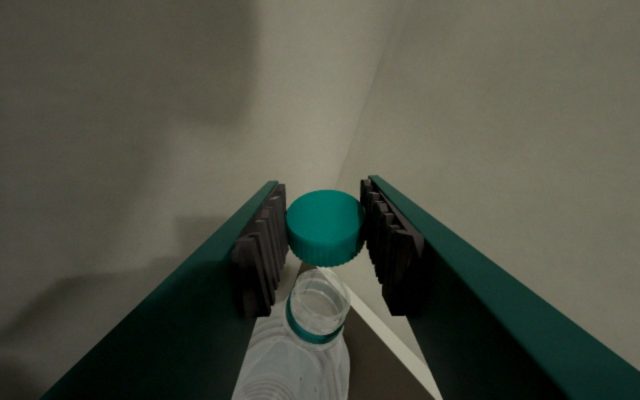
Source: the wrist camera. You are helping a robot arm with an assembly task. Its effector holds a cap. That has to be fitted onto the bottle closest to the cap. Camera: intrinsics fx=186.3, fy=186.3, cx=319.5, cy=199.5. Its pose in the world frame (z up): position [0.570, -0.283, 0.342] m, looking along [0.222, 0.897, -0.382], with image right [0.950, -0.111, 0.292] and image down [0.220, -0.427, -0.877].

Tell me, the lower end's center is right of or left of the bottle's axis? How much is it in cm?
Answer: 0.84 cm left
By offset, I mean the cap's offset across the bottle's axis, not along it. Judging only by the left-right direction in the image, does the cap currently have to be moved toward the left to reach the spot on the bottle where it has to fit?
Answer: No
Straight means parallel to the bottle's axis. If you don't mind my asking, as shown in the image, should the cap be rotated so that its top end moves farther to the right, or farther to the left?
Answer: Its top end should move 15° farther to the right.
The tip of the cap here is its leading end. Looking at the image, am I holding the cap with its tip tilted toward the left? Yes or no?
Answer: No
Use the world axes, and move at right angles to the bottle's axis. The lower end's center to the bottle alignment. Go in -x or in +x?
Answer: +x
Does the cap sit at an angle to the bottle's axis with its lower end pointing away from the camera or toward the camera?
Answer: Away
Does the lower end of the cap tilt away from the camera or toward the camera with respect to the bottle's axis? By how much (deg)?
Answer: 20° away
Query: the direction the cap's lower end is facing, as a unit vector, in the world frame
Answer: [0.36, 0.21, -0.91]
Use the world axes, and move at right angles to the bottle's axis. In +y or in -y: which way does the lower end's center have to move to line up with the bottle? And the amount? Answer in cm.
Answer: 0.22 cm -y
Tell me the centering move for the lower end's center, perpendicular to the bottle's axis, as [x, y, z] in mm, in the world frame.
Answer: [8.2, -2.2, 0.0]
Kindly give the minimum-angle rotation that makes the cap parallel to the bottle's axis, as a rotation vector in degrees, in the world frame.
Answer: [-12, 21, 0]
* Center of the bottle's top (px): [323, 290]
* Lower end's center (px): [326, 233]
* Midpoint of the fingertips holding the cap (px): [324, 205]
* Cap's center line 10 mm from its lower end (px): [325, 215]
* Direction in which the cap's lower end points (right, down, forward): [0.06, 0.79, 0.61]
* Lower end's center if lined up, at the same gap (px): [345, 239]
